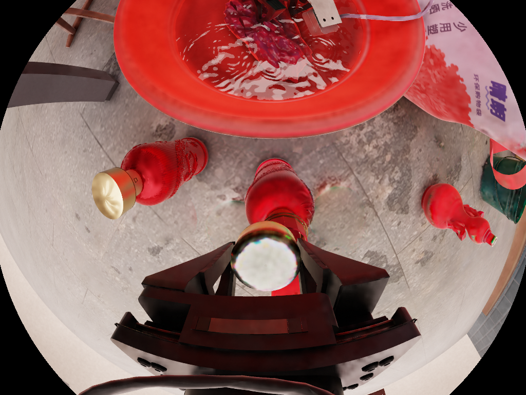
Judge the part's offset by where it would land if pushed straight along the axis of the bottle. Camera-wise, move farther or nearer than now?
Farther

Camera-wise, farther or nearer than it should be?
Nearer

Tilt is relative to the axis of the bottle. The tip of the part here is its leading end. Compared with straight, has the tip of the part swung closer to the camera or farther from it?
farther

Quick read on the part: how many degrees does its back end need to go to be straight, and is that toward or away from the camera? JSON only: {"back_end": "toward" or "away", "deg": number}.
{"back_end": "away", "deg": 11.7}

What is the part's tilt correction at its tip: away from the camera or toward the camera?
The tip needs 11.7° toward the camera.

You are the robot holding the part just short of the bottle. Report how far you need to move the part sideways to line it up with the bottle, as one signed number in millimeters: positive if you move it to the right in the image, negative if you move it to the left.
+14 mm
